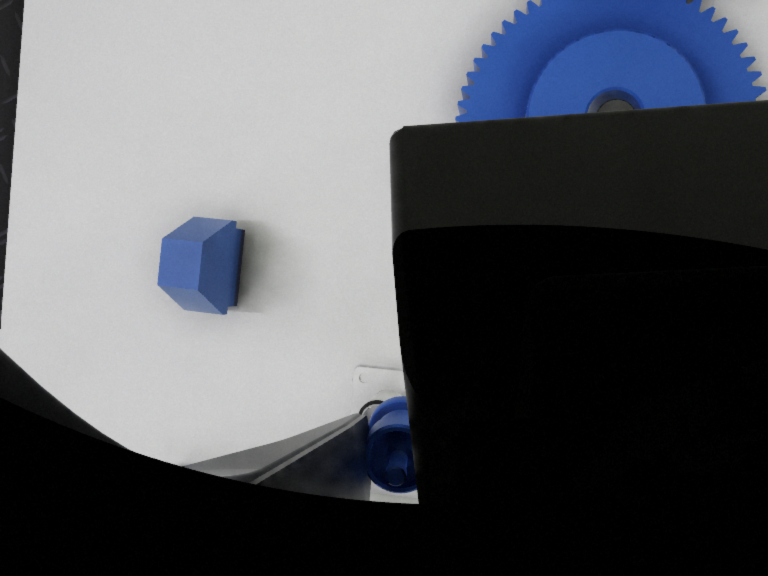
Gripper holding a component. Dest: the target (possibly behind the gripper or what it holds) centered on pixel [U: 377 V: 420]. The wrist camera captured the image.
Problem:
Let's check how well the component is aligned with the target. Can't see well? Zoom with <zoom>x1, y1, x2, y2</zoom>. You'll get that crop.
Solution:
<zoom>340, 350, 500, 510</zoom>
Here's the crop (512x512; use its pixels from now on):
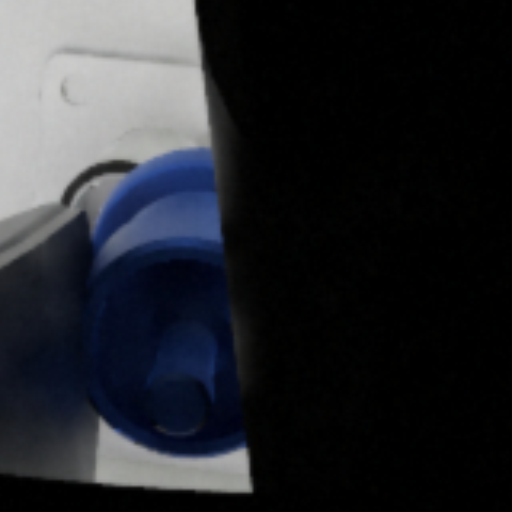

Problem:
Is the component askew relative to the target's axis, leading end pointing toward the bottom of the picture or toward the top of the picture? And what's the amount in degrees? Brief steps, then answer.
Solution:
Leading end at (205, 254)
20 mm back along its center line: (181, 387)
If it were straight, that would be at (156, 330)
The difference has a component of 57.4 px toward the bottom of the picture
At about 18.18 px/mm, that's 57.4 / 18.18 = 3.2 mm
Its rear end leans asin(3.2 / 20) = 9° that way, so its leading end points toward the top of the picture
Final answer: 9° up

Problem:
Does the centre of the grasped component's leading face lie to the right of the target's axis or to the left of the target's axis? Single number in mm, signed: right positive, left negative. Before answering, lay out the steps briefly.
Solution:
Leading end at (205, 254), target at (118, 226)
Gap along the axis ≈ 1.2 mm
Pushed straight on, it lands at (208, 250)
Its miss has a component of 89.3 px right
Scale that way ≈ 15.35 px/mm
Offset = 89.3 / 15.35 = 5.8 mm
Final answer: 5.8

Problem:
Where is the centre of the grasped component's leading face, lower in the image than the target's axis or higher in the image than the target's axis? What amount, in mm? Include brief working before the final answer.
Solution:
Leading end at (205, 254), target at (118, 226)
Gap along the axis ≈ 1.2 mm
Pushed straight on, it lands at (208, 250)
Its miss has a component of 21.2 px toward the bottom of the picture
Scale that way ≈ 15.49 px/mm
Offset = 21.2 / 15.49 = 1.4 mm
Final answer: 1.4 mm lower
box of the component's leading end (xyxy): [92, 145, 319, 361]
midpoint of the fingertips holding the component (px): (183, 260)
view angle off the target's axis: 15°
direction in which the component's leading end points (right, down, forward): [0.10, -0.17, 0.98]
